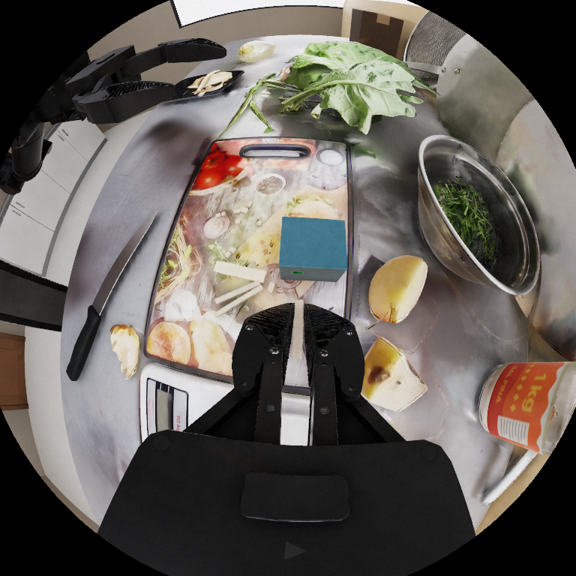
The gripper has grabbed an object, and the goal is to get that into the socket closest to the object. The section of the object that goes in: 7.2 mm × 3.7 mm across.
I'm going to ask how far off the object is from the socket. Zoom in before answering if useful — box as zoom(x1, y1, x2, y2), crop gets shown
zoom(270, 260, 370, 360)
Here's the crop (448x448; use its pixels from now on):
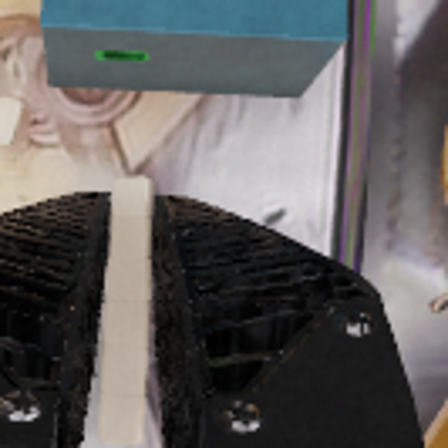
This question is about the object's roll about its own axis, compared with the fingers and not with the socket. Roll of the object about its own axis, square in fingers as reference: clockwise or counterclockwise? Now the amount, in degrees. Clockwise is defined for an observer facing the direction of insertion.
Can't tell exactly from this view: somewhere between 14 degrees counterclockwise and 52 degrees counterclockwise. I'd look again from closer, or from another side.
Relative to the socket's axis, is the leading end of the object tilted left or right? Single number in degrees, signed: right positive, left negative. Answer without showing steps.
0
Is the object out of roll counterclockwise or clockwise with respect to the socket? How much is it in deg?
Hard to tell from this view: probably between 13 degrees counterclockwise and 51 degrees counterclockwise. A closer look or another angle would help.
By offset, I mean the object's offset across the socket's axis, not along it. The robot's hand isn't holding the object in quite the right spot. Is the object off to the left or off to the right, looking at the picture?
It's off to the right.
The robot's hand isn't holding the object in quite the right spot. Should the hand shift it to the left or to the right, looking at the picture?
It should shift it to the left.
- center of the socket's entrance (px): [122, 55]
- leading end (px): [133, 178]
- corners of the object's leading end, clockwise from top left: [112, 176], [148, 175], [154, 180], [119, 180]
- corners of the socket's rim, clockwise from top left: [100, 51], [144, 53], [143, 60], [100, 58]
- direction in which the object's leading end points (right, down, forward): [0.06, -0.97, 0.25]
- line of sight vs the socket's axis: 72 degrees
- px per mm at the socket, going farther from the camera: 1.7
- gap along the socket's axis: 23 mm
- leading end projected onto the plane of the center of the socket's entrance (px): [138, 55]
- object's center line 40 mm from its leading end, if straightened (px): [124, 408]
